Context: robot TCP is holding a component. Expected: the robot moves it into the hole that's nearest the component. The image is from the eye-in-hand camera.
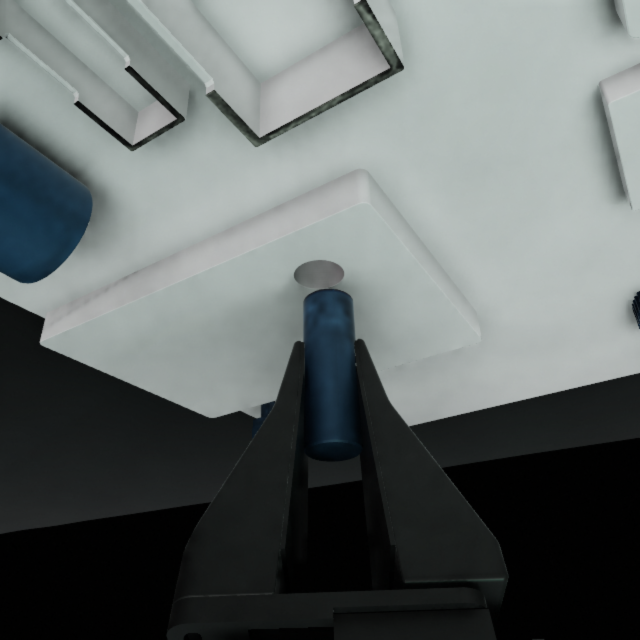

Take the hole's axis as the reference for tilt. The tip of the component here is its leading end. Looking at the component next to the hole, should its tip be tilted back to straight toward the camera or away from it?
Its tip should be tilted back toward the camera.

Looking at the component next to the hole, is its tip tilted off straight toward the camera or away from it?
Its tip is tilted off away from the camera.

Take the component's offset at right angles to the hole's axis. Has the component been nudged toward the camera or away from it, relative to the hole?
Toward it

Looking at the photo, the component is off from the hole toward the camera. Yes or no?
Yes

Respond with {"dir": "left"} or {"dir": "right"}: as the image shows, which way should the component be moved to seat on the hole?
{"dir": "left"}

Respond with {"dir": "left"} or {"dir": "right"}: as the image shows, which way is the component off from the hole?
{"dir": "right"}

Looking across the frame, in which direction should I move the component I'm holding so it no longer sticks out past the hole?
To the left.
